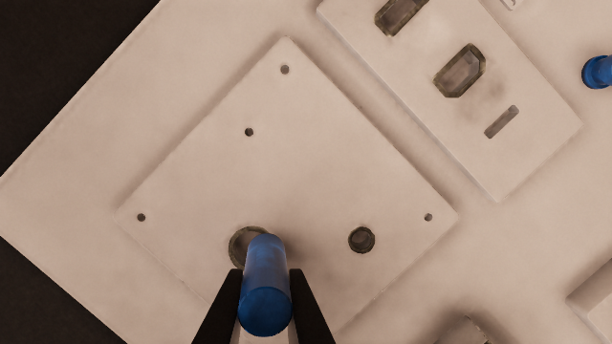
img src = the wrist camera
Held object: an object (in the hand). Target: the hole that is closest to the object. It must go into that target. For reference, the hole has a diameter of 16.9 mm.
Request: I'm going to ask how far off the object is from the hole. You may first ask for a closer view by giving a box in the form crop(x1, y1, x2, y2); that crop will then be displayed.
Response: crop(200, 210, 330, 340)
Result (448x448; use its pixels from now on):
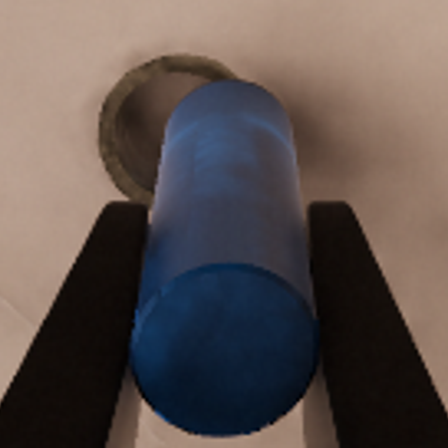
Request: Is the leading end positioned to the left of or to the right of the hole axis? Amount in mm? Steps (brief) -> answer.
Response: Leading end at [229, 138], hole at [178, 136]
Gap along the axis ≈ 5.4 mm
Pushed straight in, it lands at [233, 123]
Its miss has a component of 47.8 px to the right
Scale that way ≈ 7.69 px/mm
Offset = 47.8 / 7.69 = 6.2 mm
=> Right, 6.2 mm
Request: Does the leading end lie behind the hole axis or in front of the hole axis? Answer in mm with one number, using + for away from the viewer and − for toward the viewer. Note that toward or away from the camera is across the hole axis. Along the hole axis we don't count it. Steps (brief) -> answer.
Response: Leading end at [229, 138], hole at [178, 136]
Gap along the axis ≈ 5.4 mm
Pushed straight in, it lands at [233, 123]
Its miss has a component of 28.4 px toward the viewer
Scale that way ≈ 7.38 px/mm
Offset = 28.4 / 7.38 = 3.8 mm
=> -3.8
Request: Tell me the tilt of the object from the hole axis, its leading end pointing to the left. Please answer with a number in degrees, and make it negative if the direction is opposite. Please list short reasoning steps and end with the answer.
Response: Leading end at [229, 138]
30 mm back along its center line: [227, 250]
If it were straight, that would be at [198, 249]
The difference has a component of 27.5 px to the right
At about 10.0 px/mm, that's 27.5 / 10.0 = 2.8 mm
Its rear end leans asin(2.8 / 30) = 5° that way, so its leading end points to the left
=> 5
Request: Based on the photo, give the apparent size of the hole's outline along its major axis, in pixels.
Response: 132 px
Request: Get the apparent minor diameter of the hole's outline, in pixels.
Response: 125 px
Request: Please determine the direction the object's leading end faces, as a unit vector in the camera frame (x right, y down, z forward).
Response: [-0.11, -0.14, 0.98]
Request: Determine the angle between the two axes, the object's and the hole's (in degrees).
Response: 5°
